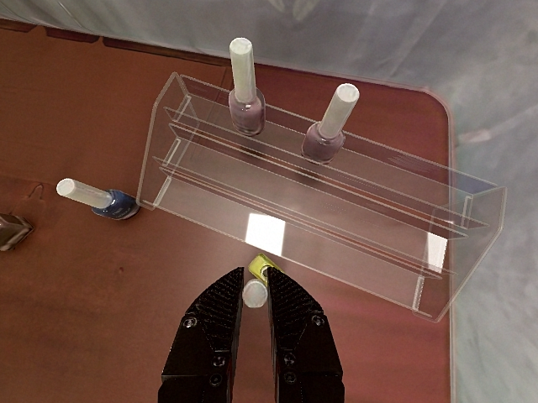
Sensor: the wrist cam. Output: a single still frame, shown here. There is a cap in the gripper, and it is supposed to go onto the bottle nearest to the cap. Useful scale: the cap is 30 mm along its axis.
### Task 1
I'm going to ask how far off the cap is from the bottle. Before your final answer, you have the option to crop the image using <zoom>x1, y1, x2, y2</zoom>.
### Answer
<zoom>200, 240, 300, 340</zoom>
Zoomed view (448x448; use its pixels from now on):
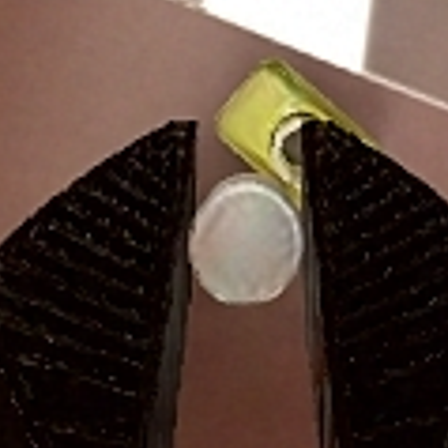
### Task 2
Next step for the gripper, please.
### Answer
Swing the cap's back end 2.9° toward the bottom of the picture, pivoting on its leading end. Move the cap 9.2 mm right and 10.0 mm toward the top of the picture. Then push it straight on.
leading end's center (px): (248, 225)
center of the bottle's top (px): (302, 152)
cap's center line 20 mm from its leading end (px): (247, 236)
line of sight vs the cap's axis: 4.5°
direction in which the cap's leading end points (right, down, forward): [-0.04, 0.30, 0.95]
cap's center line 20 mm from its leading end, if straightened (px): (243, 244)
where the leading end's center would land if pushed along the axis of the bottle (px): (253, 209)
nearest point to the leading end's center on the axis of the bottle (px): (304, 161)
